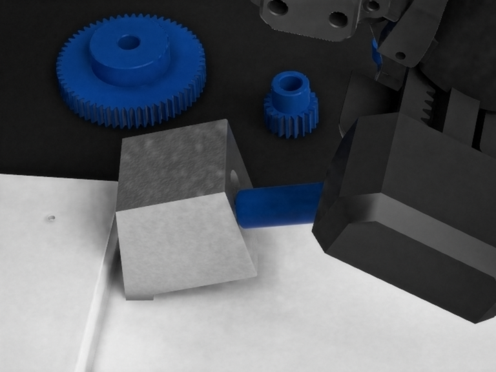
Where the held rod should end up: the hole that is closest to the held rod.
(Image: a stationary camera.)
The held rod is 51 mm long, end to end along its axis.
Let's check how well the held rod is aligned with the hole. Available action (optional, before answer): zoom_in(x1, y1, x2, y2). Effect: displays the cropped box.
zoom_in(210, 140, 340, 270)
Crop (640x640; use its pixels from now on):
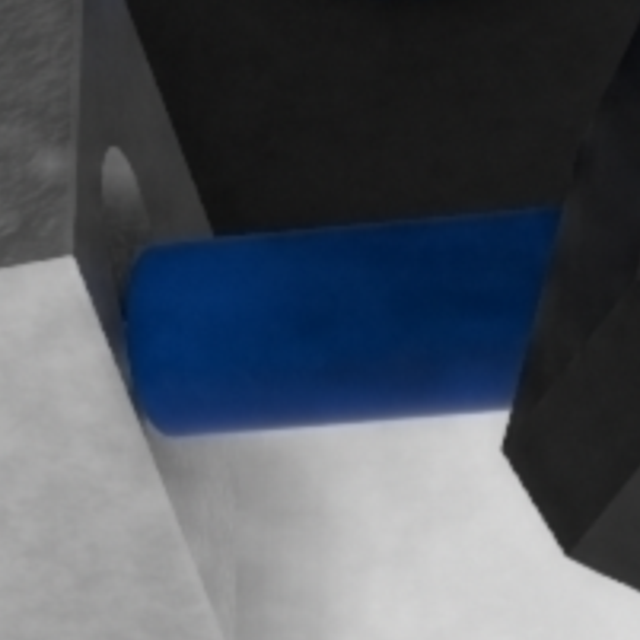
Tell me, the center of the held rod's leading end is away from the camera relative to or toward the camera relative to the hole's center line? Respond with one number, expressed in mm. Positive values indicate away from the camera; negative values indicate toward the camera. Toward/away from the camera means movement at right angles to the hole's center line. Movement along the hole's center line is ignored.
-5.1
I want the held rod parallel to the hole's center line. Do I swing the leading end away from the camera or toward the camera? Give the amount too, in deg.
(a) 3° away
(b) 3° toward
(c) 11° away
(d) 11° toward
d
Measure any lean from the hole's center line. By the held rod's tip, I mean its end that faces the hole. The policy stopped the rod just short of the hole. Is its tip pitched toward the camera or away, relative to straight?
Its tip is pitched away from the camera.
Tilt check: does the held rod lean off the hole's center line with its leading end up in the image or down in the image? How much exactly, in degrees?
5° up
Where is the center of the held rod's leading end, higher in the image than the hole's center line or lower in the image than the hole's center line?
Lower
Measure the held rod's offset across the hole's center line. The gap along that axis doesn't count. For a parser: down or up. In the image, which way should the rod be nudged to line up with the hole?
up
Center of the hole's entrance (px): [134, 261]
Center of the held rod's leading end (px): [156, 342]
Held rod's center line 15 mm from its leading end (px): [346, 325]
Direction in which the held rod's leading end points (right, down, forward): [-0.92, 0.08, 0.38]
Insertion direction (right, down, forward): [-0.96, 0.18, 0.20]
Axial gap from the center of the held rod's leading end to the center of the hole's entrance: 1.6 mm
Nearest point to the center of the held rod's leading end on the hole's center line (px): [155, 258]
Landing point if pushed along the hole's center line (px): [135, 346]
